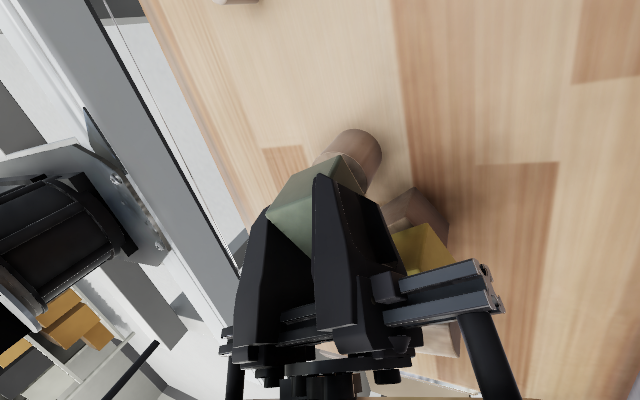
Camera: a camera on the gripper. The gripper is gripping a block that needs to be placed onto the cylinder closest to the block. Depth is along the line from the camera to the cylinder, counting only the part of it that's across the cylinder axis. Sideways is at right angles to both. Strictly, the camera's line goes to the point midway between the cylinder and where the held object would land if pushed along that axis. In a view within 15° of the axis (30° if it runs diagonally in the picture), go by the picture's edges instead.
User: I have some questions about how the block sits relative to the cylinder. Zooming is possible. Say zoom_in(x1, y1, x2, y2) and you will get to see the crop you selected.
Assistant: zoom_in(270, 140, 390, 260)
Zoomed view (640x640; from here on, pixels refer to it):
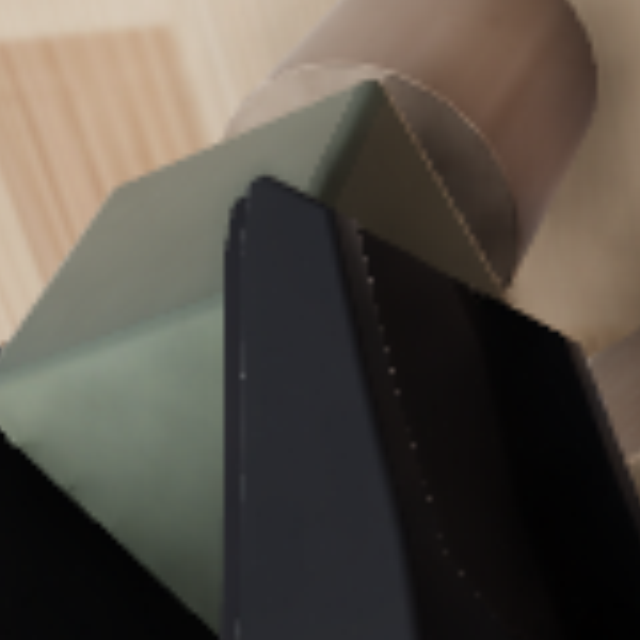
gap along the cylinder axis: 9 mm
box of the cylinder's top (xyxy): [212, 64, 517, 353]
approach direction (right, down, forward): [0.40, -0.54, 0.74]
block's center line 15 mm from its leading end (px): [274, 384]
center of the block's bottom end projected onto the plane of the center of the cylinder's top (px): [362, 215]
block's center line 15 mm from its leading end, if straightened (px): [248, 373]
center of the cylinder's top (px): [359, 216]
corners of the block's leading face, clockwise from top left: [103, 184], [379, 69], [545, 356], [276, 433]
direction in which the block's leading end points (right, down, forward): [0.27, -0.60, 0.76]
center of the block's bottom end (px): [323, 269]
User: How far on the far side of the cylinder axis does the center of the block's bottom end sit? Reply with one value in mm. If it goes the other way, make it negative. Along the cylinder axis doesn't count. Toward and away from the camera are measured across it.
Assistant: 0
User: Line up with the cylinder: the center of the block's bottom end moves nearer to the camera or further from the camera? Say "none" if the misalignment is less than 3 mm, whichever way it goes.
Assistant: none
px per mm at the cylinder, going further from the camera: 9.3
